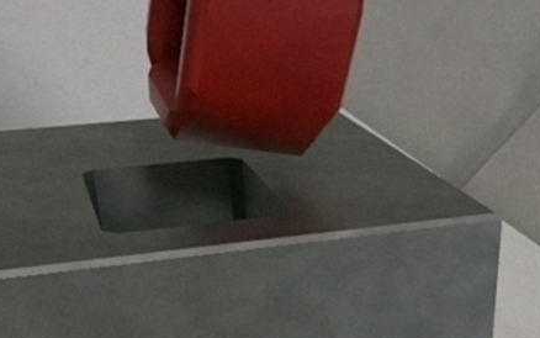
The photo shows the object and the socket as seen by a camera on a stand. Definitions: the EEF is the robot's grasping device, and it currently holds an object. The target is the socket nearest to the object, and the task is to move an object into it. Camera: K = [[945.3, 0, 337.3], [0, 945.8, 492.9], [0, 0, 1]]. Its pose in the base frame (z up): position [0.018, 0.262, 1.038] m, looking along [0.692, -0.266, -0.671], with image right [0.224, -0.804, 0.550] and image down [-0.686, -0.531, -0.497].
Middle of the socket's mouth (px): (179,190)
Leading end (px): (229,133)
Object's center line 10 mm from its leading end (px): (245,33)
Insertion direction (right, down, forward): [0.02, 0.84, 0.55]
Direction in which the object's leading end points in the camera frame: [-0.23, 0.79, 0.57]
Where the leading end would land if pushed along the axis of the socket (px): (233,185)
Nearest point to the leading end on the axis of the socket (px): (173,138)
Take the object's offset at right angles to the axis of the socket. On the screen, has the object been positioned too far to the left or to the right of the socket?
It has been positioned too far to the right.
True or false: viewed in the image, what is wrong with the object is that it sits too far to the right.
True
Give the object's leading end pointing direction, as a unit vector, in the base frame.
[-0.20, -0.39, -0.90]
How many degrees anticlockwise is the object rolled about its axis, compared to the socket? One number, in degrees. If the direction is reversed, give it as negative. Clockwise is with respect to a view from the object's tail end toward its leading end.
2
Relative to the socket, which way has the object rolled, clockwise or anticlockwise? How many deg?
2° anticlockwise
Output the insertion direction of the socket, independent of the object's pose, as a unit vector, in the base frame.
[-0.19, -0.60, -0.77]
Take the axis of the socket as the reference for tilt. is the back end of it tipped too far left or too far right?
right
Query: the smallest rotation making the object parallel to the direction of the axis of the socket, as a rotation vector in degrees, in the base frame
[-14, 1, 3]
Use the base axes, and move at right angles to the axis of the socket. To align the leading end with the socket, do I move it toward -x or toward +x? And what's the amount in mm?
3 mm -x
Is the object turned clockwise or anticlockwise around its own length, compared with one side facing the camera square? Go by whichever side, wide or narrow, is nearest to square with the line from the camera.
Anticlockwise
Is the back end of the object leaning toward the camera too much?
Yes
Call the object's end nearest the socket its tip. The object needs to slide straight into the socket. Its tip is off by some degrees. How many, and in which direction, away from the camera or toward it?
5 degrees, away from the camera.
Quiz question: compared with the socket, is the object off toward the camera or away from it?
Away from it
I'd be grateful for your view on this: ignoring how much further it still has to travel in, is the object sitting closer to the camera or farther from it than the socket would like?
farther
